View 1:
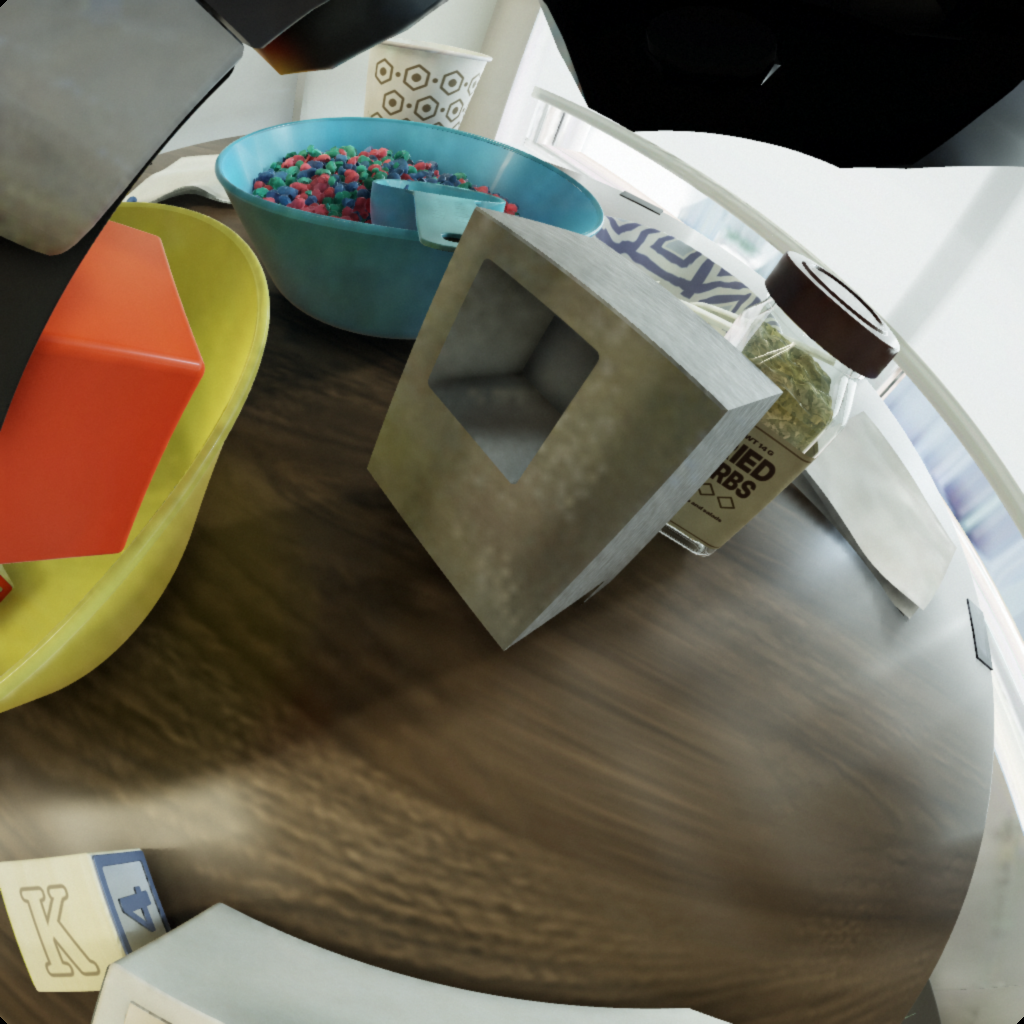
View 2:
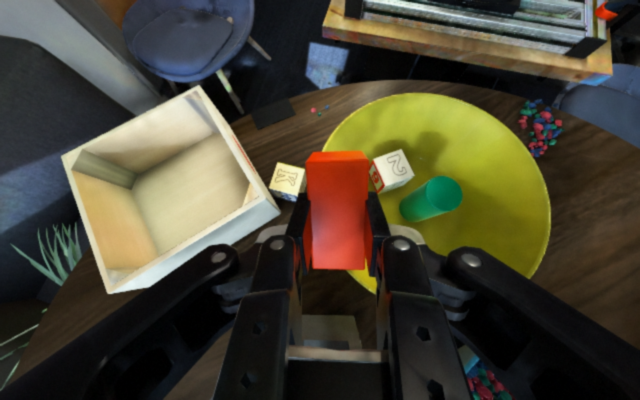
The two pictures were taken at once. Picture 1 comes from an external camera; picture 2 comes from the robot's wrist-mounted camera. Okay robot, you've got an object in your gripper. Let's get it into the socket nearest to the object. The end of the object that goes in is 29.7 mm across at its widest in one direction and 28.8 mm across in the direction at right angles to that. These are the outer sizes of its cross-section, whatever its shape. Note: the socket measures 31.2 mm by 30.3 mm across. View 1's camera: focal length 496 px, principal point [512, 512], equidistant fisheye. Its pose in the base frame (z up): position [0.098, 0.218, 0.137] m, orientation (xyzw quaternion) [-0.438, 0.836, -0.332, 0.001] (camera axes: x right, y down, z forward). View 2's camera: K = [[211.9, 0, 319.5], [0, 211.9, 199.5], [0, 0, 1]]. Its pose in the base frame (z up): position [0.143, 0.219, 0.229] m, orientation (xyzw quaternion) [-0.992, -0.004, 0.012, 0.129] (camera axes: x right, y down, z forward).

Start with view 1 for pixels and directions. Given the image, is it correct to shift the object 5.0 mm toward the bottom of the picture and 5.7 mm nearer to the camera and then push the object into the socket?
No. Swing the object's rear end 16 degrees toward the bottom of the picture and 17 degrees further from the camera, pivoting on its leading end. Turn it 4 degrees anticlockwise, as seen from its rear end. Then make that move, and guide it straight in.
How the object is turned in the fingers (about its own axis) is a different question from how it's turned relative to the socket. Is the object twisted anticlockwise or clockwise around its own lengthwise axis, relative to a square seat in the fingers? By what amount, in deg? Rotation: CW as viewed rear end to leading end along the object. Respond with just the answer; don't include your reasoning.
1 degree clockwise
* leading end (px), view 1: [132, 389]
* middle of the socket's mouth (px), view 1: [499, 370]
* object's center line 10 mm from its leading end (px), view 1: [61, 380]
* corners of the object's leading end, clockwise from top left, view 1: [163, 235], [213, 367], [125, 556], [87, 403]
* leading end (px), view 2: [338, 254]
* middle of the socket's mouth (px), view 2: [325, 356]
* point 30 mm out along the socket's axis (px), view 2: [325, 304]
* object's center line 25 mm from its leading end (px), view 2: [337, 217]
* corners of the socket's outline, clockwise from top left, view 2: [302, 339], [348, 340], [354, 377], [296, 375]
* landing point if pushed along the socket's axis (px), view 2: [338, 356]
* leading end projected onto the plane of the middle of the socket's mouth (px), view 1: [475, 345]
